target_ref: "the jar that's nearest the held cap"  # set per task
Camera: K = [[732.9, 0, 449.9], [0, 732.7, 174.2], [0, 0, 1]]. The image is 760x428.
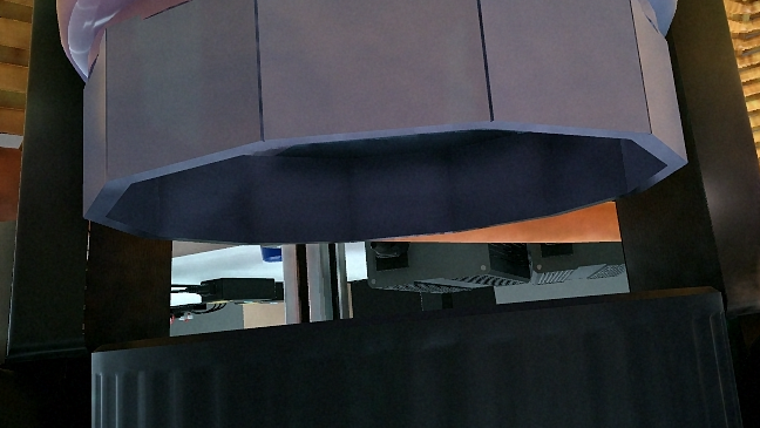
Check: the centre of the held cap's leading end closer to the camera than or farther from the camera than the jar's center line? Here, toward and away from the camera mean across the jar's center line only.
farther
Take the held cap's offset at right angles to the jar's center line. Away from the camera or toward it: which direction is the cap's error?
Away from the camera.
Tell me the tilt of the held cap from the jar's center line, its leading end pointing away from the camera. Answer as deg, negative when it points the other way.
-1
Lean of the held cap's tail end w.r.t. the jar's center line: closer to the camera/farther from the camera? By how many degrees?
farther, 1°
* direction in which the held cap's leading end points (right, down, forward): [-0.09, -0.98, 0.19]
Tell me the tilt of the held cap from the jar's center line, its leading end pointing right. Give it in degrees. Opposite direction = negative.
1
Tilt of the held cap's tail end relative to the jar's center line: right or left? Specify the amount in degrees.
left, 1°
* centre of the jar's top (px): (395, 205)
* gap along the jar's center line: 8.8 mm
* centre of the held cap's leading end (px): (414, 316)
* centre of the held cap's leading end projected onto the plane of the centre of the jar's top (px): (405, 219)
